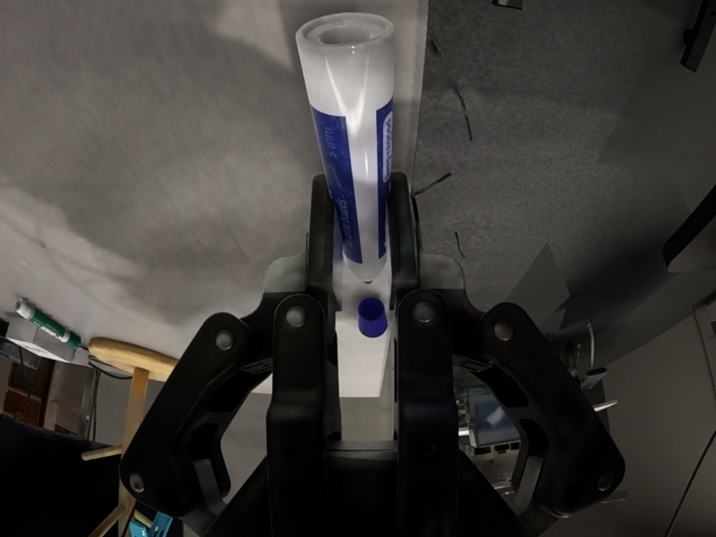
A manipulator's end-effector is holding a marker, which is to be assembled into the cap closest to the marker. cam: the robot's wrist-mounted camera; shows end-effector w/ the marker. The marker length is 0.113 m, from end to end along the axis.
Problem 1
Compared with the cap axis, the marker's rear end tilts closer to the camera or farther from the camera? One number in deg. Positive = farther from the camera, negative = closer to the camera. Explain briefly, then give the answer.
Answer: Leading end at [368, 281]
50 mm back along its center line: [363, 219]
If it were straight, that would be at [360, 207]
The difference has a component of 12.2 px closer to the camera
At about 2.28 px/mm, that's 12.2 / 2.28 = 5.4 mm
Its rear end leans asin(5.4 / 50) = 6° that way, so its leading end points farther from the camera
Answer: -6
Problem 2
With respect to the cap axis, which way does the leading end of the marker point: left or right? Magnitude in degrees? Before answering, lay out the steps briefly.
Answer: Leading end at [368, 281]
50 mm back along its center line: [363, 219]
If it were straight, that would be at [360, 207]
The difference has a component of 1.7 px right
At about 3.05 px/mm, that's 1.7 / 3.05 = 0.6 mm
Its rear end leans asin(0.6 / 50) = 1° that way, so its leading end points left
Answer: Left, 1°
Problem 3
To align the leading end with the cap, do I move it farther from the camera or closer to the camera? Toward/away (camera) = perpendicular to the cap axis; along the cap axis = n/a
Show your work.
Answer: Leading end at [368, 281], cap at [371, 309]
Gap along the axis ≈ 38.2 mm
Pushed straight in, it lands at [372, 314]
Its miss has a component of 5.1 px closer to the camera
Scale that way ≈ 1.61 px/mm
Offset = 5.1 / 1.61 = 3.2 mm
Answer: Farther
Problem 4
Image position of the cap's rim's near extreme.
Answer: [372, 320]
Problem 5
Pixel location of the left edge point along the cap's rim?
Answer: [359, 310]
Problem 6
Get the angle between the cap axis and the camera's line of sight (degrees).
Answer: 24°
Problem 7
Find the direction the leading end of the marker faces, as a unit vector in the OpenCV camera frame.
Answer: [0.06, 0.43, 0.90]
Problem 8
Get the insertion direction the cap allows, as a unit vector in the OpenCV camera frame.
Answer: [0.08, 0.52, 0.85]
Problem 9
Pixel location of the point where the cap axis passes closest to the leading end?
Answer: [367, 275]
